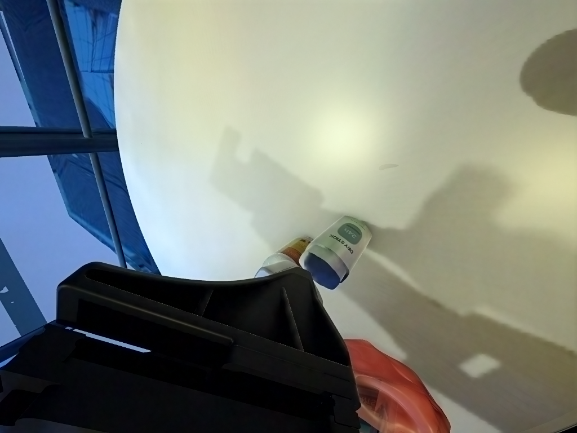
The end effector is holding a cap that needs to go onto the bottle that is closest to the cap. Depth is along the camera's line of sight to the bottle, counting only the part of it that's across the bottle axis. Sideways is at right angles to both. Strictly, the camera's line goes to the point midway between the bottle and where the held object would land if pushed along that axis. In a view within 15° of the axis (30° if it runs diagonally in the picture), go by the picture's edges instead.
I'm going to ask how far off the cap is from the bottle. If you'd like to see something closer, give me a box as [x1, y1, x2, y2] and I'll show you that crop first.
[220, 230, 350, 360]
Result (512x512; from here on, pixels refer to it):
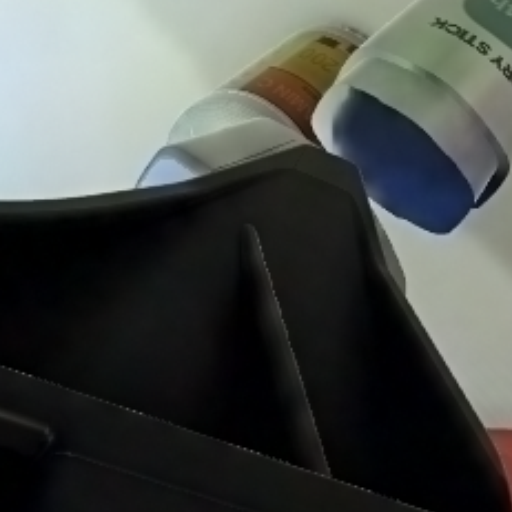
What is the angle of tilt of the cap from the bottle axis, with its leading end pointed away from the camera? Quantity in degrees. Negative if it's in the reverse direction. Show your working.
Leading end at [306, 225]
10 mm back along its center line: [274, 241]
If it were straight, that would be at [278, 255]
The difference has a component of 5.1 px toward the camera
At about 3.66 px/mm, that's 5.1 / 3.66 = 1.4 mm
Its back end leans asin(1.4 / 10) = 8° that way, so its leading end points away from the camera
So: 8
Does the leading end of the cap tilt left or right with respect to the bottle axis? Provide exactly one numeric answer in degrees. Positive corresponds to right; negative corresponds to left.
13
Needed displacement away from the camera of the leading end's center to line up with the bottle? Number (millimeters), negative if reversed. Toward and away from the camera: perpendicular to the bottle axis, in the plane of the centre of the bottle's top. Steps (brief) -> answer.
Leading end at [306, 225], bottle at [388, 159]
Gap along the axis ≈ 32.0 mm
Pushed straight on, it lands at [379, 147]
Its miss has a component of 2.3 px toward the camera
Scale that way ≈ 3.44 px/mm
Offset = 2.3 / 3.44 = 0.7 mm
So: 0.7
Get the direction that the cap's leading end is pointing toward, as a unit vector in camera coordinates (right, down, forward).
[0.63, -0.02, 0.78]
